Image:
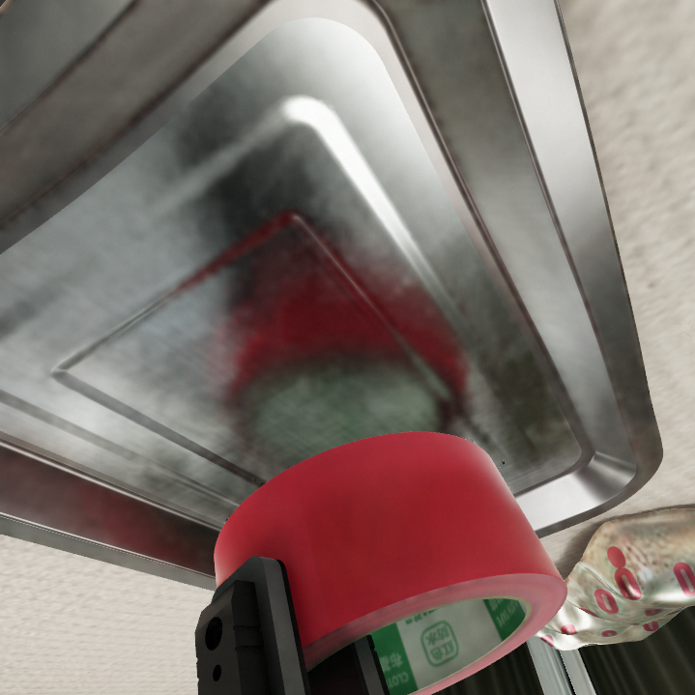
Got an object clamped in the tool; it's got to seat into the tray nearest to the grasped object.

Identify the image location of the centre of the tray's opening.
(342, 463)
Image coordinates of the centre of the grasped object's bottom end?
(365, 529)
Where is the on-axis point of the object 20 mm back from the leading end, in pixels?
(383, 584)
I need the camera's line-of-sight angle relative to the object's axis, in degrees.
63
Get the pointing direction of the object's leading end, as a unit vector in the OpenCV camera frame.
[-0.30, -0.66, 0.69]
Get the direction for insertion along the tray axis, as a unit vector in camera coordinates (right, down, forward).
[-0.19, -0.73, 0.66]
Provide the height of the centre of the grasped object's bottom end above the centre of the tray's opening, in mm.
11
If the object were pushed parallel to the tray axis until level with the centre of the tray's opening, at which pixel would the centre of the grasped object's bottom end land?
(360, 501)
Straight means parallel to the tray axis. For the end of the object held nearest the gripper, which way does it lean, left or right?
right
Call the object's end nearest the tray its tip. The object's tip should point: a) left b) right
b
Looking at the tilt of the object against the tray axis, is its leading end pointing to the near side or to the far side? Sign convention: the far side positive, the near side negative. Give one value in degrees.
+4
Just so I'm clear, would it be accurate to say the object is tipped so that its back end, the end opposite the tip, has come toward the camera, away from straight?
Yes
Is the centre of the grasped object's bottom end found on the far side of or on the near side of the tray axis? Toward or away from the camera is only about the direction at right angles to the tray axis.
Far side
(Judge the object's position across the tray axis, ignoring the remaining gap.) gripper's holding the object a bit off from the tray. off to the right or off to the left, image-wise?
to the right
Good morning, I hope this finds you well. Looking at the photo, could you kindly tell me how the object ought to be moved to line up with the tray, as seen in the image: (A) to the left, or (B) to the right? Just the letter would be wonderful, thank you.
A
